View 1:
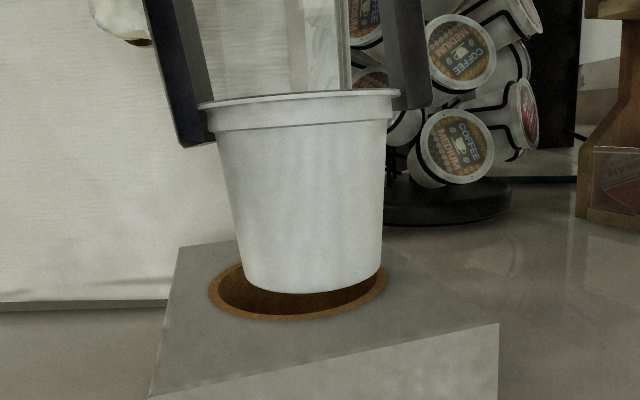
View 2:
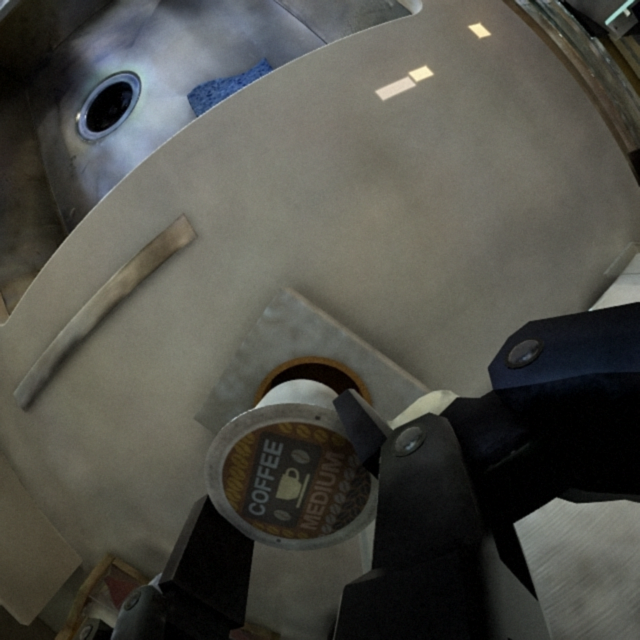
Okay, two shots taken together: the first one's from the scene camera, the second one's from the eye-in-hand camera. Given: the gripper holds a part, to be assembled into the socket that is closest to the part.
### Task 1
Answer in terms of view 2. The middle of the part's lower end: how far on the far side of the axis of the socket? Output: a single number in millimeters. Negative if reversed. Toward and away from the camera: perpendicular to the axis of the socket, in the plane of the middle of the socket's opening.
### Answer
+2.7
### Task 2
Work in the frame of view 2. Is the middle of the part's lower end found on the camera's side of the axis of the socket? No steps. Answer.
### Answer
no
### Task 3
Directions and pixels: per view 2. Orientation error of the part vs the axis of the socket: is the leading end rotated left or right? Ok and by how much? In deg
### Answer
left, 1 degree
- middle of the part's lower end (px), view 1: (312, 267)
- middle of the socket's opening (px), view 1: (297, 277)
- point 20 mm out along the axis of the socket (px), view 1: (292, 207)
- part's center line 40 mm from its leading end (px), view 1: (300, 118)
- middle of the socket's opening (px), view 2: (312, 414)
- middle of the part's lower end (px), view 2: (302, 422)
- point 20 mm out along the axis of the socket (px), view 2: (310, 436)
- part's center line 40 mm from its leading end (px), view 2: (296, 479)
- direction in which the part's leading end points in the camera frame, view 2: [-0.01, -0.10, 0.99]
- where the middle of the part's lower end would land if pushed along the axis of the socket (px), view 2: (303, 419)
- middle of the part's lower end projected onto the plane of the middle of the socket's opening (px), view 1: (313, 277)
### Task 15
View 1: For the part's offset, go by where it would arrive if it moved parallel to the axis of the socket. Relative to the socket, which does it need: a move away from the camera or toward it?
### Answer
away
